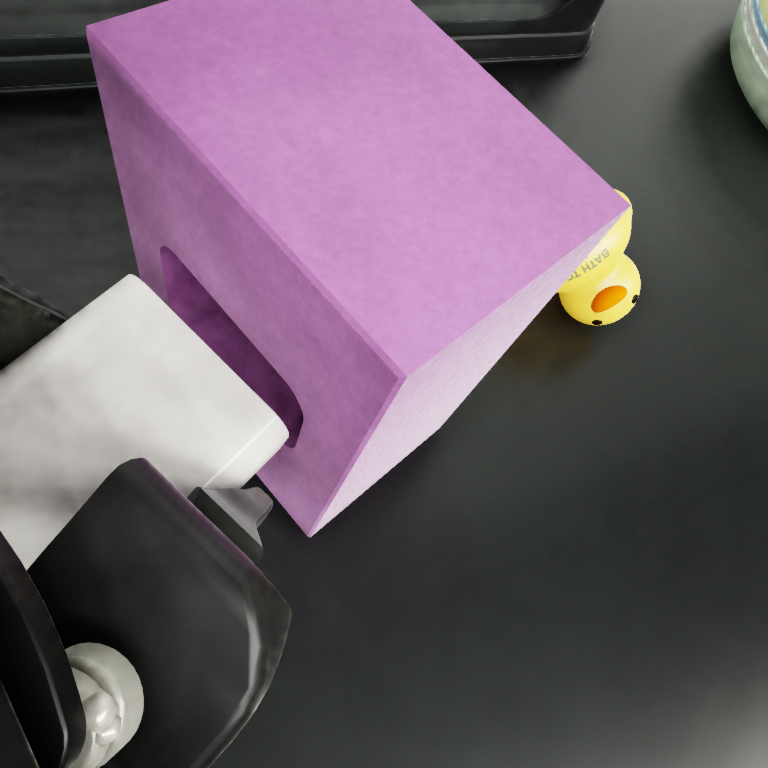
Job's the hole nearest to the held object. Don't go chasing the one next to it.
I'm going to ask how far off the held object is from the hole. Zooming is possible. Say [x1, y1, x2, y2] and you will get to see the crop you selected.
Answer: [0, 150, 460, 610]
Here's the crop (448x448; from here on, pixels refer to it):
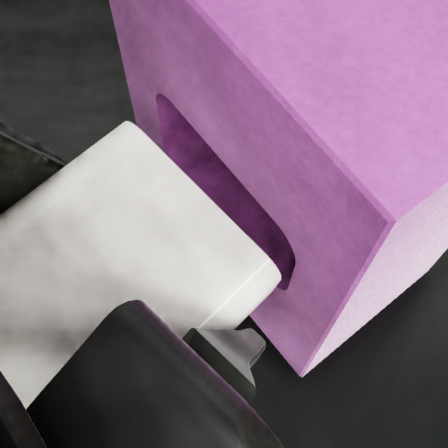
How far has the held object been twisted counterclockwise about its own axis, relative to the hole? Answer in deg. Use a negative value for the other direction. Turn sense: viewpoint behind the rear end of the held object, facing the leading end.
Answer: -9
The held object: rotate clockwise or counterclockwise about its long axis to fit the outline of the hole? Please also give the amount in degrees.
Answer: counterclockwise, 9°
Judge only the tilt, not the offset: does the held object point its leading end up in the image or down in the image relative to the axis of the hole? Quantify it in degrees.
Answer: up, 8°
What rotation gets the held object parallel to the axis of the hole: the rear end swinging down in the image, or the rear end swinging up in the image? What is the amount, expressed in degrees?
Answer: up, 8°
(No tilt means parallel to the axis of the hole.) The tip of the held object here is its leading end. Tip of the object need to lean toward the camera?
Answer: No
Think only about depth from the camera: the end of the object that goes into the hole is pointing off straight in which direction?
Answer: Toward the camera
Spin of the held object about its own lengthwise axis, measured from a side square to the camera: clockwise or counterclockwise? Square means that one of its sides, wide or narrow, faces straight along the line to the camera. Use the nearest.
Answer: counterclockwise
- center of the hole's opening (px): x=223, y=196
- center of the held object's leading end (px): x=203, y=211
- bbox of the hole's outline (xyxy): [156, 94, 295, 290]
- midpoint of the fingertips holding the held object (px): x=133, y=284
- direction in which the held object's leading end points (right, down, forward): [0.65, -0.66, 0.38]
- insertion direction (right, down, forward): [0.72, -0.54, 0.44]
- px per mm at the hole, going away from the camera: 1.3
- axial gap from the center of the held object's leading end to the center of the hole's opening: 5 mm
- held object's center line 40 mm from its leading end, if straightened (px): x=25, y=323
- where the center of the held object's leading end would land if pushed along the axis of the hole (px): x=223, y=198
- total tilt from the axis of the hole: 9°
